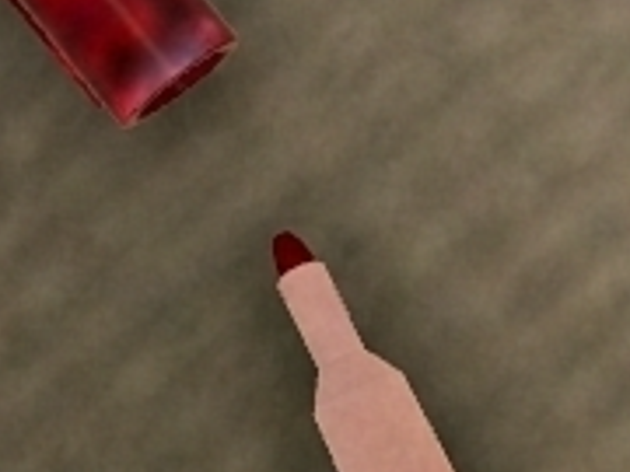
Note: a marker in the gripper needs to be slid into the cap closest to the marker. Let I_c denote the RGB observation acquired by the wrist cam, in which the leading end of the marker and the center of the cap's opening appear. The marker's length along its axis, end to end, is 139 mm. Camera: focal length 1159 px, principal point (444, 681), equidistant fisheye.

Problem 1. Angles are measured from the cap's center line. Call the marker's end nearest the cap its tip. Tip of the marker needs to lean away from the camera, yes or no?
No
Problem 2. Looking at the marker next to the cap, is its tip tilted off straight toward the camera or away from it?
Its tip is tilted off away from the camera.
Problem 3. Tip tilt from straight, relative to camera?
18° away from the camera.
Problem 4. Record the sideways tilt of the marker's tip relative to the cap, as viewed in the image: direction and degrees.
Right, 11°
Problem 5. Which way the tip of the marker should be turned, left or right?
It should be turned to the left.
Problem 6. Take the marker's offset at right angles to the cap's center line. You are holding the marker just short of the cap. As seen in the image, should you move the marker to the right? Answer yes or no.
Yes
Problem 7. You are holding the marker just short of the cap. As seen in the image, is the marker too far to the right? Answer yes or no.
No
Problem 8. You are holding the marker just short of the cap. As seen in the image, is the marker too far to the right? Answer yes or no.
No
